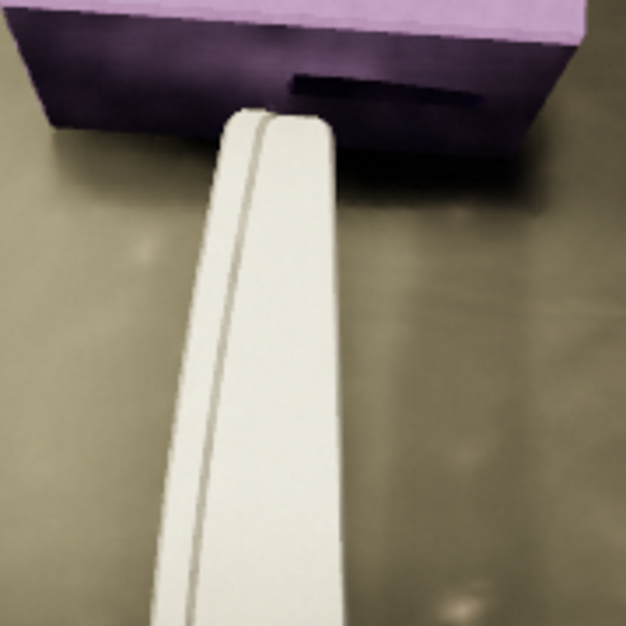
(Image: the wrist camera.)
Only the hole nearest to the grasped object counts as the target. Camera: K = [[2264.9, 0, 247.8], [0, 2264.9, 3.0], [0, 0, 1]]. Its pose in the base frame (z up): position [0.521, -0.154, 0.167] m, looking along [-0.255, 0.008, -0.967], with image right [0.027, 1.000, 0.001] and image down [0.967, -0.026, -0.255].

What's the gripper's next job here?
Shift the grasped object 7 mm right and 2 mm away from the camera. Then push it straight in.
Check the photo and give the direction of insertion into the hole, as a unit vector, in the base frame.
[-1.00, 0.10, 0.00]
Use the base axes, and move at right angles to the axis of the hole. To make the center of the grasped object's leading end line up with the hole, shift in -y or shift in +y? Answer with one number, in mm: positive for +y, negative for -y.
7
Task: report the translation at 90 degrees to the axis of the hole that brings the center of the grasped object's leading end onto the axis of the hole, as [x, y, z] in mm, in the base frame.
[0.7, 6.9, -1.5]
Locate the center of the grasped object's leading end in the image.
(280, 117)
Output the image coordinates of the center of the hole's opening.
(386, 91)
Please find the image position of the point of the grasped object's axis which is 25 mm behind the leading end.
(252, 507)
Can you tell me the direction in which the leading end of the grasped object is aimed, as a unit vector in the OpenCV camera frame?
[0.07, -0.96, 0.26]
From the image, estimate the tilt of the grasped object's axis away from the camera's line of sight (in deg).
78°
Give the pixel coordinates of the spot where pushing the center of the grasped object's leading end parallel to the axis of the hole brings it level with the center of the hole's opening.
(282, 79)
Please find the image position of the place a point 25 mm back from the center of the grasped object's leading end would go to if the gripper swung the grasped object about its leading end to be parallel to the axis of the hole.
(253, 507)
